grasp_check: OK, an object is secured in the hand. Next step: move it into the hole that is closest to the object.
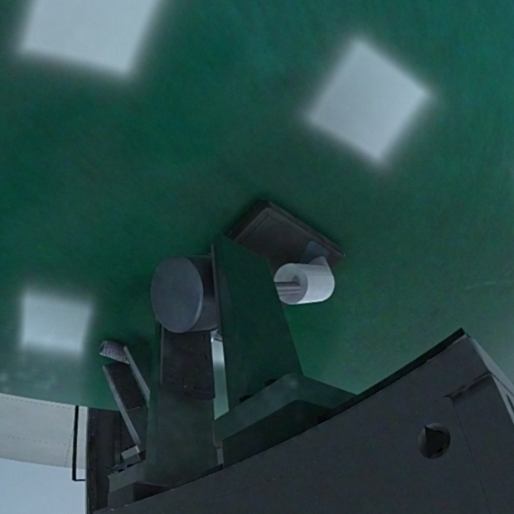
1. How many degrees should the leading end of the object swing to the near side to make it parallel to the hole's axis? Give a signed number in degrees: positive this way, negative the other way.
1
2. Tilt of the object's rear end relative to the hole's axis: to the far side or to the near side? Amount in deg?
near side, 1°
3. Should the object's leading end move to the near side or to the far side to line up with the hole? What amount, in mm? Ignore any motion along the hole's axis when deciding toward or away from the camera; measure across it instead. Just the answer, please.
far side, 3 mm
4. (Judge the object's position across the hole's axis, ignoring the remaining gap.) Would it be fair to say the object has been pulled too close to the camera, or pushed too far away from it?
pulled
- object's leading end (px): (294, 288)
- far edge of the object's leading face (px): (288, 288)
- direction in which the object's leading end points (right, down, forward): [0.66, -0.04, 0.75]
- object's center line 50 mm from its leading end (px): (242, 290)
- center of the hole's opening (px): (290, 283)
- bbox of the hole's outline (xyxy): [280, 272, 300, 295]
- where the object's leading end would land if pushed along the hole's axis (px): (295, 288)
